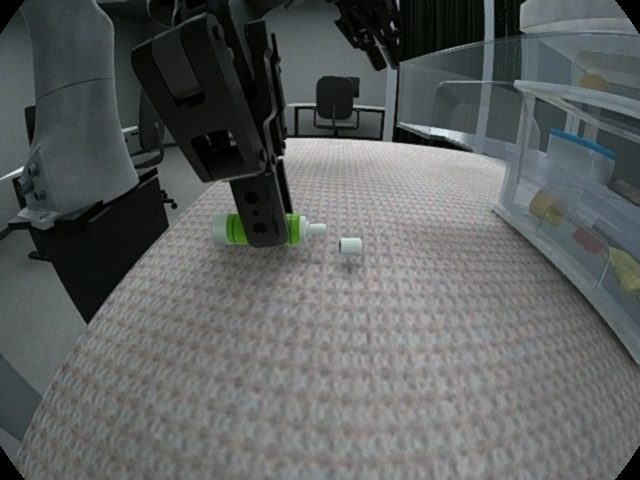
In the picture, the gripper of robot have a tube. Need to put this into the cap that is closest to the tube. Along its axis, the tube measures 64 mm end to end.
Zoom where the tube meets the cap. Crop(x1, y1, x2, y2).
crop(270, 180, 370, 280)
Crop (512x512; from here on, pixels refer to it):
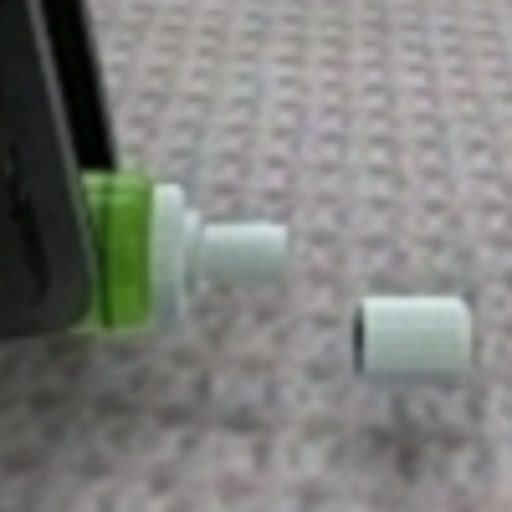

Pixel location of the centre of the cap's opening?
(359, 341)

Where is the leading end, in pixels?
(284, 254)

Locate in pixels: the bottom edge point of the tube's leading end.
(284, 283)

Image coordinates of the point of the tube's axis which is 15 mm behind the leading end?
(147, 252)

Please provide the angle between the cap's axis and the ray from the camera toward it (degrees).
84°

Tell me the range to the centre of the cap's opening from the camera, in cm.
14.2 cm

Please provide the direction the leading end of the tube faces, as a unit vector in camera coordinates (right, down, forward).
[1.00, 0.01, 0.01]

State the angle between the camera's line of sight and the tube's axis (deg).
88°

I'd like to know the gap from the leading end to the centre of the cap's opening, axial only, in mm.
8 mm

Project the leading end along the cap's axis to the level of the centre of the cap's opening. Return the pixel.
(355, 255)

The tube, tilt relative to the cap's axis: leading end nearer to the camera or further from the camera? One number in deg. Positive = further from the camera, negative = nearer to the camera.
-1

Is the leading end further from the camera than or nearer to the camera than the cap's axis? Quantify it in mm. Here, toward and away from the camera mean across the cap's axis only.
Can't tell exactly from this view: probably between 1 mm further and 23 mm further. I'd look again from closer, or from another side.

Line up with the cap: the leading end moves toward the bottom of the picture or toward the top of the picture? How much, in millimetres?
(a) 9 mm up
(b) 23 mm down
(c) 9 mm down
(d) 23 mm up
c

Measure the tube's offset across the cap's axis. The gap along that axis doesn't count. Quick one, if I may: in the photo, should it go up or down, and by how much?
Down, 9 mm

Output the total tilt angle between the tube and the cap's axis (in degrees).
1°

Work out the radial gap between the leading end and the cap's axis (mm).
11 mm
